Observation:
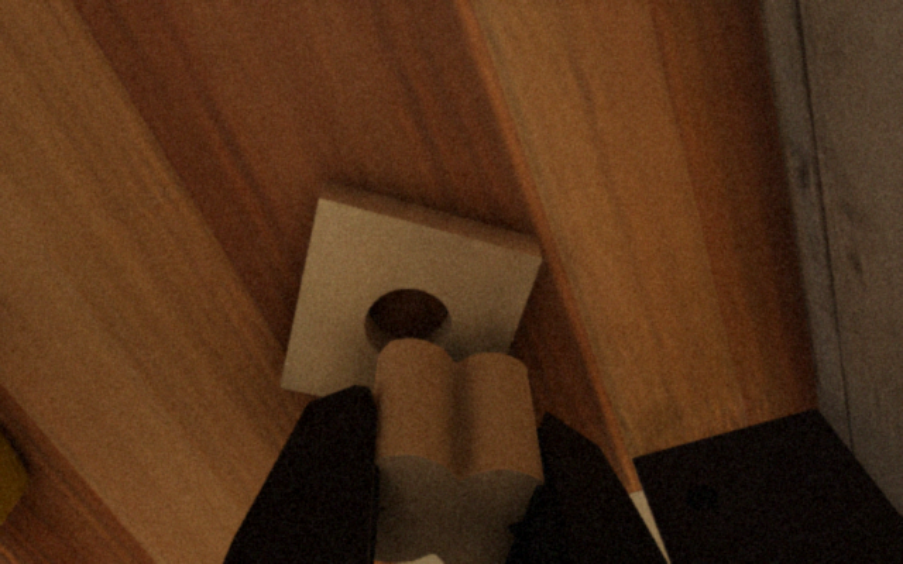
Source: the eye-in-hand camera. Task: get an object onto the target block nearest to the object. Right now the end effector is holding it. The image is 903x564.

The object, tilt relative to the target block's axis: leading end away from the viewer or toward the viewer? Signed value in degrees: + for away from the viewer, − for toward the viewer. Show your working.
If it were straight, the object would be seen about 38° from end-on
It's seen about 43° from end-on
Its tail end leans 43 - 38 = 5° away from the viewer, so its leading end points toward the viewer
Answer: -5
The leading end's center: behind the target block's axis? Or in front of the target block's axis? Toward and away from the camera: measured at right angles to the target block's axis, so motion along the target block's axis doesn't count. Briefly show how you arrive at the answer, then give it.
Leading end at [444, 398], target block at [406, 327]
Gap along the axis ≈ 15.4 mm
Pushed straight on, it lands at [442, 350]
Its miss has a component of 23.6 px away from the viewer
Scale that way ≈ 4.26 px/mm
Offset = 23.6 / 4.26 = 5.5 mm
Answer: Behind
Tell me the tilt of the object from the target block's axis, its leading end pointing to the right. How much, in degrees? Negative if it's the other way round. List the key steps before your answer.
Leading end at [444, 398]
20 mm back along its center line: [445, 485]
If it were straight, that would be at [449, 478]
The difference has a component of 3.5 px to the left
At about 6.42 px/mm, that's 3.5 / 6.42 = 0.5 mm
Its tail end leans asin(0.5 / 20) = 1° that way, so its leading end points to the right
Answer: +1
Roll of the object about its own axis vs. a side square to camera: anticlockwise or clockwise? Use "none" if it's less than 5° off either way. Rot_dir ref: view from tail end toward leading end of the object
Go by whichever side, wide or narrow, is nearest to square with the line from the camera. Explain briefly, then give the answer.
Across its leading end, its midline runs from [371, 386] to [516, 409]
Square to the camera, that would run from [370, 398] to [518, 397]
So it's rolled about 13° clockwise
Answer: Clockwise
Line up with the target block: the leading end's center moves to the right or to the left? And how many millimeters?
Left, 7.0 mm
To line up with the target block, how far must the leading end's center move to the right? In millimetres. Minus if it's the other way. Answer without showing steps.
-7.0
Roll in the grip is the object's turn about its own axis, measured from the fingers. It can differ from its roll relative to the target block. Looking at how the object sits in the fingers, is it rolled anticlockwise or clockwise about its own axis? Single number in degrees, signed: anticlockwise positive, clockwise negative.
-1
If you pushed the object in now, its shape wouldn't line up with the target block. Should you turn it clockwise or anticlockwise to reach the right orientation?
Turn it clockwise.
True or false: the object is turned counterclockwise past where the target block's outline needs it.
True
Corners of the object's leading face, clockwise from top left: [383, 332], [535, 358], [498, 456], [360, 434]
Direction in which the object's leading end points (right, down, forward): [-0.01, -0.55, 0.84]
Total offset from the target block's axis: 8.9 mm
